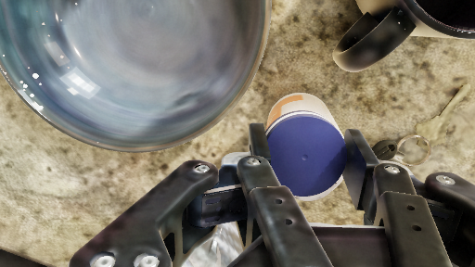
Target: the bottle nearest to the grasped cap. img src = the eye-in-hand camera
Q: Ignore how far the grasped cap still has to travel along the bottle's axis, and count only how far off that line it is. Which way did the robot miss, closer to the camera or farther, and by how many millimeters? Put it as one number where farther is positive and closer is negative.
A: -15.2 mm
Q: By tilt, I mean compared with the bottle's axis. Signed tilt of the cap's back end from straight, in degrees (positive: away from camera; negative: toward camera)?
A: -4°
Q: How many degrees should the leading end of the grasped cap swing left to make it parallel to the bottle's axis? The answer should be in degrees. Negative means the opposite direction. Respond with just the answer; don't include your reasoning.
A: -7
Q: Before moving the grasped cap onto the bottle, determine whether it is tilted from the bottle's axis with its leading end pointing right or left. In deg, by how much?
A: 7 degrees left
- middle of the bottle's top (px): (307, 173)
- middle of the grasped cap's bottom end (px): (300, 150)
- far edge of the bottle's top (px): (311, 201)
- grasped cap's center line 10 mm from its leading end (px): (303, 155)
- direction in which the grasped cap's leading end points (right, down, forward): [0.02, -0.21, 0.98]
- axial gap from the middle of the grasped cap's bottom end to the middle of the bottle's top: 4.9 mm
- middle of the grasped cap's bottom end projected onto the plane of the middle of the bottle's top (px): (300, 146)
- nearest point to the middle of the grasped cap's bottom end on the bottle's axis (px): (308, 177)
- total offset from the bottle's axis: 15.3 mm
